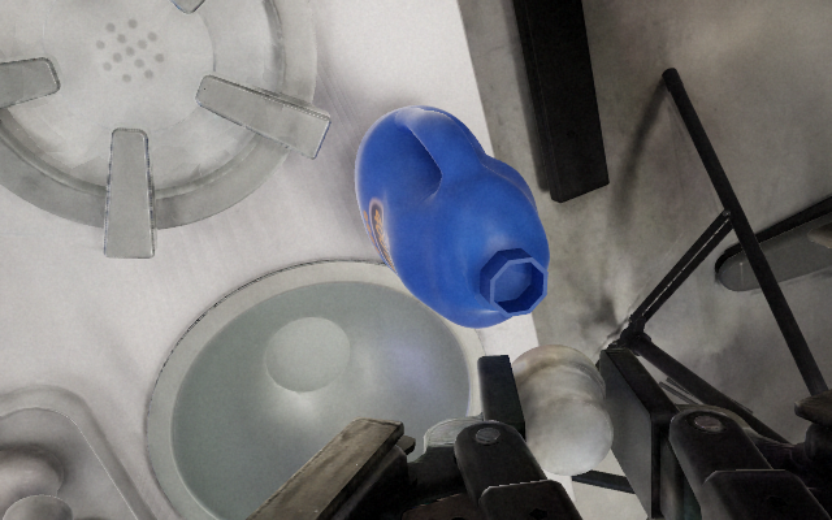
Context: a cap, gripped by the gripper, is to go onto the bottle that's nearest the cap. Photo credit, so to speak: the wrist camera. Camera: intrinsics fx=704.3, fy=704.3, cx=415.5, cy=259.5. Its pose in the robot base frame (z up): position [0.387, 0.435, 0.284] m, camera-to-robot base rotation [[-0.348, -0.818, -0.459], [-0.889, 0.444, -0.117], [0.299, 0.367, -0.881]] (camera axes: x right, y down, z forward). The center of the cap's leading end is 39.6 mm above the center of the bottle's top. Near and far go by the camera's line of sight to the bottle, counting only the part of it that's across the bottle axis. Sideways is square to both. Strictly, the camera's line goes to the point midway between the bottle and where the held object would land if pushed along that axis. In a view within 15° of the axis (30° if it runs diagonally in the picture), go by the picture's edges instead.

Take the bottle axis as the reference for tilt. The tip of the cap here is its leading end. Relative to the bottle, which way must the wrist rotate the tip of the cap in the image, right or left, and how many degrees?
Left, 8 degrees

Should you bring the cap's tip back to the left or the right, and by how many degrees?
The left, 8°

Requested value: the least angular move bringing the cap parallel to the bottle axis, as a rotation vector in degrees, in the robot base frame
[14, -14, 0]

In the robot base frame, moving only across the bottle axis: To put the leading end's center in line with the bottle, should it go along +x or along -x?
+x

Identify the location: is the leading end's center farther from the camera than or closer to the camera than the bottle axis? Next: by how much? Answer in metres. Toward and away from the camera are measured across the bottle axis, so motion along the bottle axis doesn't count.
Farther, 0.0004 m

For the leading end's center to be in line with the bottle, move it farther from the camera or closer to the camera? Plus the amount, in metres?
Closer, 0.0004 m

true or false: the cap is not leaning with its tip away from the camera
false

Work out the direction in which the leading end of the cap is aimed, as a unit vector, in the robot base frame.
[-0.24, -0.24, -0.94]

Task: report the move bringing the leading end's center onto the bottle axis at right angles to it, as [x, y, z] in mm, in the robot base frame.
[4.8, -12.1, 0.0]
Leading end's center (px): (550, 390)
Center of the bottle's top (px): (519, 288)
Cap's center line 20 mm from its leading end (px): (565, 429)
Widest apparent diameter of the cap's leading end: 101 px
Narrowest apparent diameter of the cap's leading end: 91 px
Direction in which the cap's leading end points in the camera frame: [0.02, -0.25, 0.97]
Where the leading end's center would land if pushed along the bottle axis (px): (488, 319)
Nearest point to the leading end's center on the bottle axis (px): (588, 352)
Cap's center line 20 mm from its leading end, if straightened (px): (592, 437)
